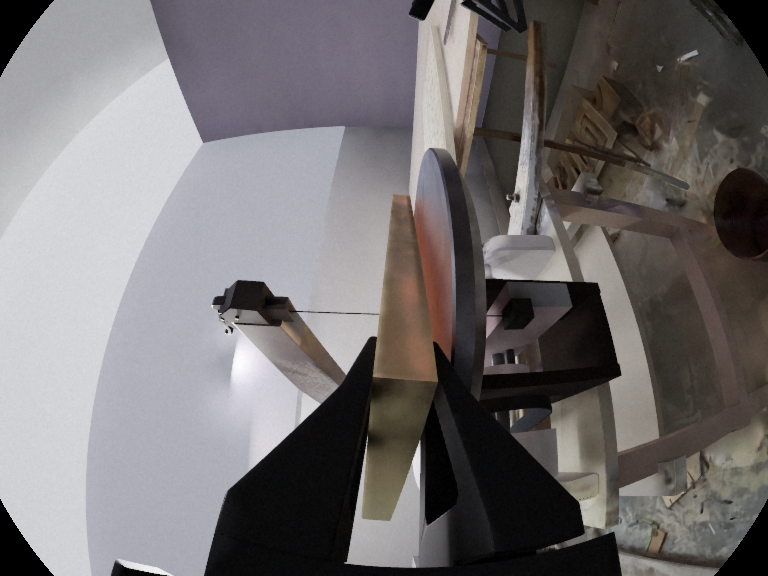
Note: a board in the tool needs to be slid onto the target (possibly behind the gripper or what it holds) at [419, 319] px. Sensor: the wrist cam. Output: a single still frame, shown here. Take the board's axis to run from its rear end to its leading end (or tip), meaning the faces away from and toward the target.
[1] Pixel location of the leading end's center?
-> (404, 321)

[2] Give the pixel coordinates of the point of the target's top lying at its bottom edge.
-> (413, 470)

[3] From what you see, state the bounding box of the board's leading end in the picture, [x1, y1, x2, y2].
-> [389, 195, 437, 525]

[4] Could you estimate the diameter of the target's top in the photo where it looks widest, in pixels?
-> 344 px

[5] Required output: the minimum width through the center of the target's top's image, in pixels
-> 43 px

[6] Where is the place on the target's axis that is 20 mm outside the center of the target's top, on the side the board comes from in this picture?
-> (391, 319)

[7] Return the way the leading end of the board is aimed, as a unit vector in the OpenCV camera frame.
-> [1.00, 0.09, 0.00]

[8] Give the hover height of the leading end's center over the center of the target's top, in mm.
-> 10.8 mm

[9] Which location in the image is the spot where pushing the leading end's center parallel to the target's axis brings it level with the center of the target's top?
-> (419, 321)

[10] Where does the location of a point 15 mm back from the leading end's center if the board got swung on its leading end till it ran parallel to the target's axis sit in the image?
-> (384, 321)

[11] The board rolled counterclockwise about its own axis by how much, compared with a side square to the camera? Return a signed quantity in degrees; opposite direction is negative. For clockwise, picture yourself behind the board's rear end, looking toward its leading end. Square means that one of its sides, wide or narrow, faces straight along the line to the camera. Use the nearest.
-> -34.5

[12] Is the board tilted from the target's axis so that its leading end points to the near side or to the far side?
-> far side

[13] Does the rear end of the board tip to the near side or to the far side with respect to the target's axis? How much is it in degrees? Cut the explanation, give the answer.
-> near side, 1.5°

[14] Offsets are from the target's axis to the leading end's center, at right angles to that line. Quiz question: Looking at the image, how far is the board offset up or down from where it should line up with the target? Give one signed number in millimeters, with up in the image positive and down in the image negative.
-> -1.4 mm

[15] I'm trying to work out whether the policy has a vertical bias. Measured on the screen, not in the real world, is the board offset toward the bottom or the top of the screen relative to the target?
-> Bottom

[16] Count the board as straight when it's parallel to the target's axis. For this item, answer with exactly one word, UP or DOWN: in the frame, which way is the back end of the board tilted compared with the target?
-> UP

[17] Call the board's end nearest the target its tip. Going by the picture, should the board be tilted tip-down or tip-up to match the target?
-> tip-up
